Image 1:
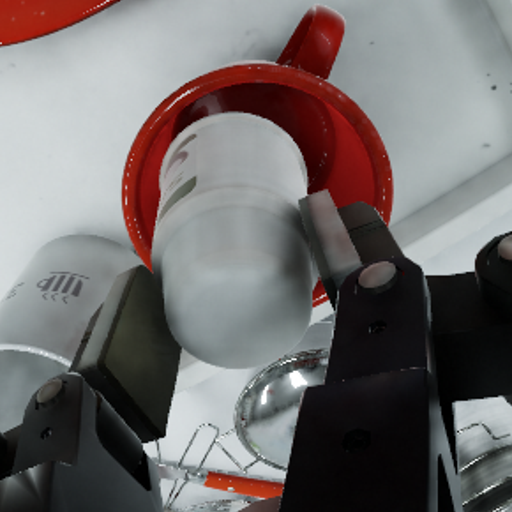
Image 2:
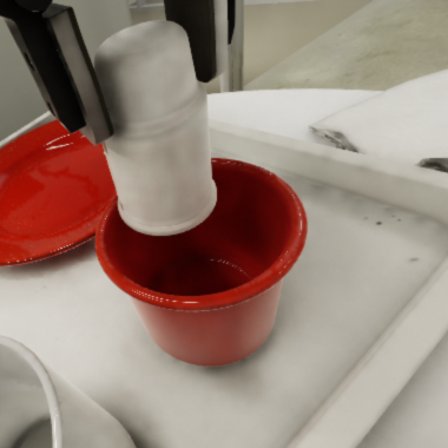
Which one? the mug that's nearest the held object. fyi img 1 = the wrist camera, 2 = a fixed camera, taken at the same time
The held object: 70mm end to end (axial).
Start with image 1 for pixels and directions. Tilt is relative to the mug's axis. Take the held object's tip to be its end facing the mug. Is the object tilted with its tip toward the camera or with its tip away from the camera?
It's tilted 5° with its tip toward the camera.

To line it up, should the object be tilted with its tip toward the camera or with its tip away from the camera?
Tilt it 5° with its tip away from the camera.

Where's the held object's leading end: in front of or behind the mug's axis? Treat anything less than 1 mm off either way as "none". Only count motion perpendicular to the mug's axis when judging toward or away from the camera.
in front

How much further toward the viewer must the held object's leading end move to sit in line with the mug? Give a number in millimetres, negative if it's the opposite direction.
-10

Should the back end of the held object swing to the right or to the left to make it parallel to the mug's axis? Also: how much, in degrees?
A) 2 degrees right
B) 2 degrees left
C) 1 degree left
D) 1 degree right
B

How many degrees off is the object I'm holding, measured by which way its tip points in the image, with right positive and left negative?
-2°

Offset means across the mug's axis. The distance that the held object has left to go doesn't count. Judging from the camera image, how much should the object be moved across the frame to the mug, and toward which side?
8 mm toward the right

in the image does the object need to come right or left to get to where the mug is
right
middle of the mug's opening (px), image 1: [258, 206]
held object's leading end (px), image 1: [233, 181]
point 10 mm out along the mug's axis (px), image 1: [259, 217]
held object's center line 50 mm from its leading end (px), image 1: [237, 268]
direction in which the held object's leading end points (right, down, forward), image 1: [-0.02, -0.50, 0.87]
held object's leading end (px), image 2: [165, 199]
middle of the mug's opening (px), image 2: [188, 217]
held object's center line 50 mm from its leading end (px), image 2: [147, 98]
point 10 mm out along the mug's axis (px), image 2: [186, 201]
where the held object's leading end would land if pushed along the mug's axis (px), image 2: [167, 207]
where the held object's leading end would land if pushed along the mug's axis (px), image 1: [233, 176]

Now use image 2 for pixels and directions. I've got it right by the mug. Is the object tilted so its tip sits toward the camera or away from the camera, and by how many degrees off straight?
Tip away from the camera, 4°

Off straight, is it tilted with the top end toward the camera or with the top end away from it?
Top toward
